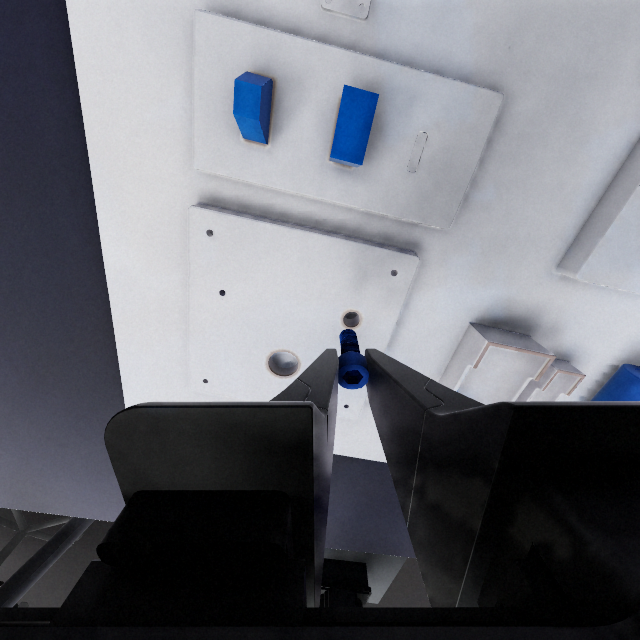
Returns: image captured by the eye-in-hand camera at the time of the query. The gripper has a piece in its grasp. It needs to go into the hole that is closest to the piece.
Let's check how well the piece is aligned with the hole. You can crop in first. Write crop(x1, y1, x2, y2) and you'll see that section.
crop(280, 260, 400, 380)
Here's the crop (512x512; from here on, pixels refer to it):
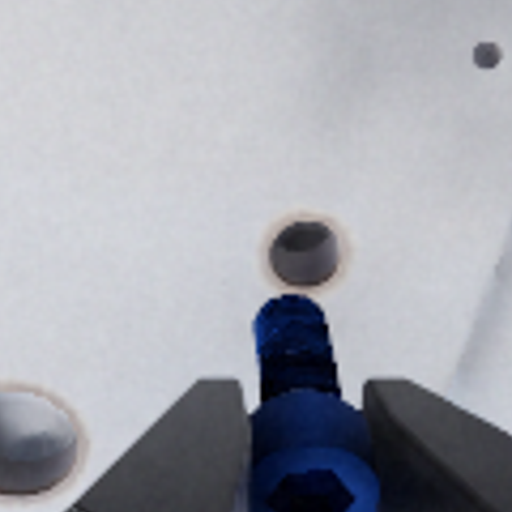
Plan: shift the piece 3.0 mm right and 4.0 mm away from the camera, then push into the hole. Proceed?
Not yet. Swing the piece's tail end 3° toward the camera, pivoting on its leading end. Then make that move, and push it straight in.
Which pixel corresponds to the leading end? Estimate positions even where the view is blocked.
(289, 322)
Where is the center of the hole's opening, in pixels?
(305, 255)
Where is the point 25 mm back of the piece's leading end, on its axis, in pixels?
(308, 476)
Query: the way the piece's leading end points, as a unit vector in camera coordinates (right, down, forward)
[0.02, -0.50, 0.87]
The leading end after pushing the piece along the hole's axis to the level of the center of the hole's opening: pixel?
(277, 230)
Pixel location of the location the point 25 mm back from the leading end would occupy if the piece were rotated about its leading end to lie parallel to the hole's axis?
(308, 466)
